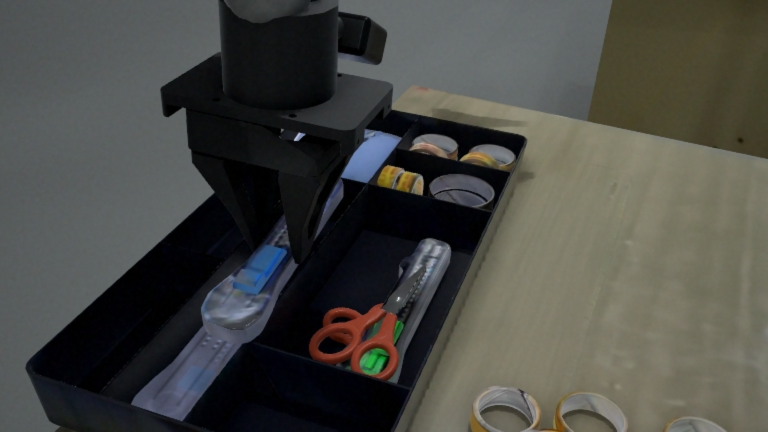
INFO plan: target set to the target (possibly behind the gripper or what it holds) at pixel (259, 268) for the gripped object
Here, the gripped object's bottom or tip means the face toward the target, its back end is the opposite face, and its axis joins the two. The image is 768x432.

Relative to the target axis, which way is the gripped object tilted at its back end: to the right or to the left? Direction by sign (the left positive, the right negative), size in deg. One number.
2

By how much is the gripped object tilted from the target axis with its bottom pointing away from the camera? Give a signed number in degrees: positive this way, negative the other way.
5

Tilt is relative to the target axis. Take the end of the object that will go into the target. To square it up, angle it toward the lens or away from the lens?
Toward the lens

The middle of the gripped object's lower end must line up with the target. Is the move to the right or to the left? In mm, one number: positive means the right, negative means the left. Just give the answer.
-11.2

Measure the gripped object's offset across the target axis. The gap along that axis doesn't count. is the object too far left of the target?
no

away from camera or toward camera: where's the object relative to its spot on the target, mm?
away from camera, 2.6 mm

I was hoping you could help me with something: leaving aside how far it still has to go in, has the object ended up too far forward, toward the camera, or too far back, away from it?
back

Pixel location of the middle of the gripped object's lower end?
(278, 252)

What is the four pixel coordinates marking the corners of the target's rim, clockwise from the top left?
(309, 170), (366, 183), (181, 422), (99, 395)

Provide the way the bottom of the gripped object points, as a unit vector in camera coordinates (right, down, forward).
[-0.03, 0.79, 0.62]

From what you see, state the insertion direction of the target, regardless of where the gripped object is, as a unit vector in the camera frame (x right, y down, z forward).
[-0.05, 0.84, 0.54]

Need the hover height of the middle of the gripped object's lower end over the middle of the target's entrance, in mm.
9.0 mm

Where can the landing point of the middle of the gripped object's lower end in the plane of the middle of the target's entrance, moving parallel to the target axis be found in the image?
(278, 265)

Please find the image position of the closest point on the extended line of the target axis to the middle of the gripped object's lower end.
(258, 256)

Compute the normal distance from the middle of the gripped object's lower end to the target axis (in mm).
11.5 mm
